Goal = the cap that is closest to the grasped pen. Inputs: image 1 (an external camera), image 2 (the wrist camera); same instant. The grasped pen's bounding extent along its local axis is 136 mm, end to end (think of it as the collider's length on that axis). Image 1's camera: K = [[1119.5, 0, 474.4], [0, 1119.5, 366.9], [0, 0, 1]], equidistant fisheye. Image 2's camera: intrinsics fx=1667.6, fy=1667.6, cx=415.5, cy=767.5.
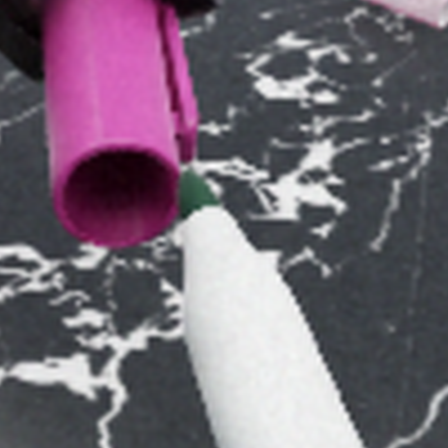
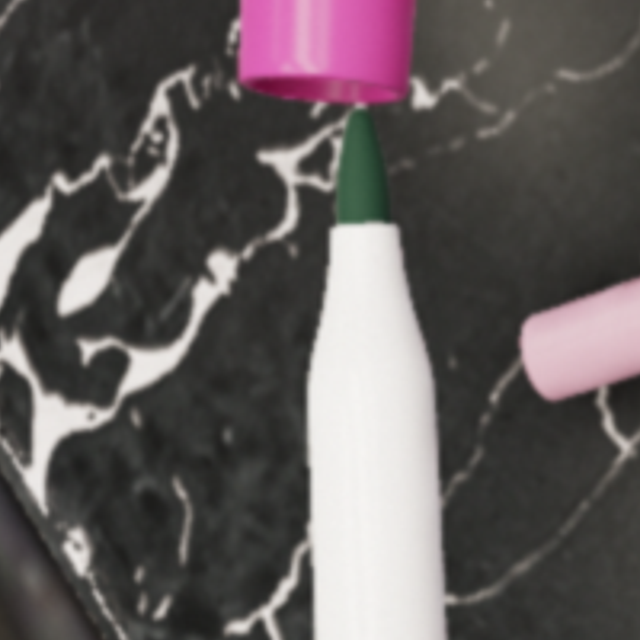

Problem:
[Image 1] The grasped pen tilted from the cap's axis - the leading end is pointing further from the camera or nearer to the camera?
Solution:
Nearer
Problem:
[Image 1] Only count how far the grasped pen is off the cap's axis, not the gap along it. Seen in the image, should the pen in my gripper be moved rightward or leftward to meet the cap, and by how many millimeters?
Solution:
Leftward, 5.8 mm
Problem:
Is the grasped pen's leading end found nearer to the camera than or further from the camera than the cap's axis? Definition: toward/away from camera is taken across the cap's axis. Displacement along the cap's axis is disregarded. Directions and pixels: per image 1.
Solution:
Nearer
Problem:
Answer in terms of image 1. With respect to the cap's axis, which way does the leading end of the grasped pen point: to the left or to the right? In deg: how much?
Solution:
4.9° left
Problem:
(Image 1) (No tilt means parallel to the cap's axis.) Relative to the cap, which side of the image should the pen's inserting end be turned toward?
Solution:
Right
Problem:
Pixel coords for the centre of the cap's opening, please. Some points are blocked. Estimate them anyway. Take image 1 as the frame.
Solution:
(118, 197)
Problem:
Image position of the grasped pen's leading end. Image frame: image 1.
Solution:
(187, 173)
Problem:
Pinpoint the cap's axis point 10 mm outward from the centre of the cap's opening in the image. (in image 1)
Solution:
(129, 277)
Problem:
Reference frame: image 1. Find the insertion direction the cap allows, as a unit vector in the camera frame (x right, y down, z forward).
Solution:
[-0.31, -0.70, 0.64]
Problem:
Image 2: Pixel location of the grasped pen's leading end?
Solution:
(359, 108)
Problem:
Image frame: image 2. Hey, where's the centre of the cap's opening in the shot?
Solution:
(323, 90)
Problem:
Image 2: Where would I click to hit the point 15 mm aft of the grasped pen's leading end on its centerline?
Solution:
(369, 363)
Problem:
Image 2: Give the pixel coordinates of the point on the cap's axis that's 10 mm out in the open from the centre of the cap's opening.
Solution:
(315, 254)
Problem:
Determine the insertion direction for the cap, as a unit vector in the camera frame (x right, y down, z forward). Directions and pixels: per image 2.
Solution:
[0.06, -0.97, -0.24]
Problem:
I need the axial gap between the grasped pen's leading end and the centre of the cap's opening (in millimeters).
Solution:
1.7
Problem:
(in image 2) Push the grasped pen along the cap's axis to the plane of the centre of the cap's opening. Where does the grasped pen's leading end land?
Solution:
(361, 78)
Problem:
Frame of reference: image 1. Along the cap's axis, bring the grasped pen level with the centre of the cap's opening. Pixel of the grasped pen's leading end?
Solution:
(184, 161)
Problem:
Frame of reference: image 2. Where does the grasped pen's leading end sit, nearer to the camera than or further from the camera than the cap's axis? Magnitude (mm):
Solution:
5.8 mm nearer
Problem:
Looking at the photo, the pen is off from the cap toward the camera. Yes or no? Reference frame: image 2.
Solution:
Yes
